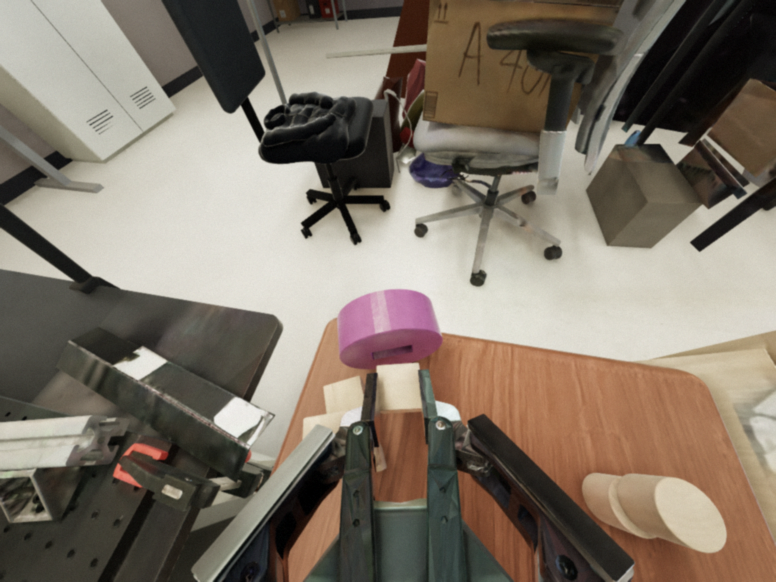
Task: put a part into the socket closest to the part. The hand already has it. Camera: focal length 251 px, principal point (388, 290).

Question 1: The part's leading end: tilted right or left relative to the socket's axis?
Right
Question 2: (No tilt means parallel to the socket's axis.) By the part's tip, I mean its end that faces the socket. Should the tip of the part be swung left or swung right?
It should be swung left.
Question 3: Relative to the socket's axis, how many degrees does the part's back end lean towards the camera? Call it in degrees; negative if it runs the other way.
1
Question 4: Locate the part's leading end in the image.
(398, 366)
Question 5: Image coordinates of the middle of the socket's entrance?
(392, 352)
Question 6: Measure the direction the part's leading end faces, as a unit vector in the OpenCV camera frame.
[-0.04, -0.83, 0.55]
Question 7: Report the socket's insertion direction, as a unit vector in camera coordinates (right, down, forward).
[-0.16, -0.82, 0.54]
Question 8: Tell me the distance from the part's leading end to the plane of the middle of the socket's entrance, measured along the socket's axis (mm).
11.9
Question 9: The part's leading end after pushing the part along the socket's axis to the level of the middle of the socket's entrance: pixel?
(395, 350)
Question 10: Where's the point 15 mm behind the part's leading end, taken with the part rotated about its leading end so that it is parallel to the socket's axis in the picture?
(402, 388)
